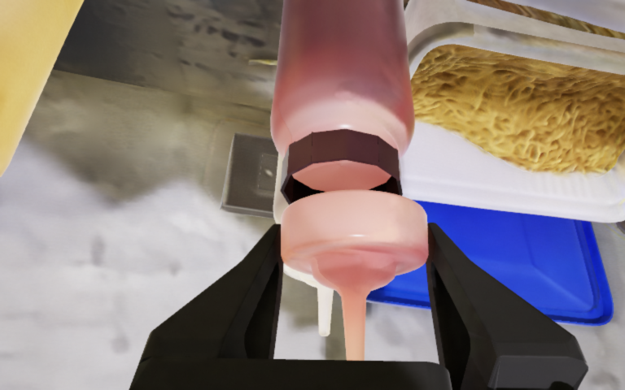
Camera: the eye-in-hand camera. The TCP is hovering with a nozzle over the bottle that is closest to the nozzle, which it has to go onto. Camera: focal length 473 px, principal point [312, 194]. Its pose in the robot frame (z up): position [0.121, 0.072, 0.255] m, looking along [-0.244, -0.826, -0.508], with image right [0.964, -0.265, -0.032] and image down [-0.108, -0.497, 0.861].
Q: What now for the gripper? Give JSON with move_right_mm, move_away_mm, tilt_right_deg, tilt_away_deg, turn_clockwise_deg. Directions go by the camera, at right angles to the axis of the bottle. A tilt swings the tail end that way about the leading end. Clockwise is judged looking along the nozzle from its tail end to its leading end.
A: {"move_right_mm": -4.5, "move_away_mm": 10.8, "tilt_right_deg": 0, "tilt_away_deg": -8, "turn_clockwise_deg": 0}

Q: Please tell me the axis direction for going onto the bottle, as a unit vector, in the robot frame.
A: [0.00, 0.00, -1.00]

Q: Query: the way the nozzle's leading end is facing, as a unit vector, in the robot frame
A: [0.02, 0.14, -0.99]
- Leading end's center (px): [353, 218]
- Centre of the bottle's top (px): [341, 193]
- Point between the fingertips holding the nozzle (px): [353, 235]
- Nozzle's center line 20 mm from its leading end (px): [353, 271]
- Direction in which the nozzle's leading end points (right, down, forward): [0.02, -0.92, 0.38]
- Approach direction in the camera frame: [0.03, -0.86, 0.51]
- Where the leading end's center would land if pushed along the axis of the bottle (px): [352, 179]
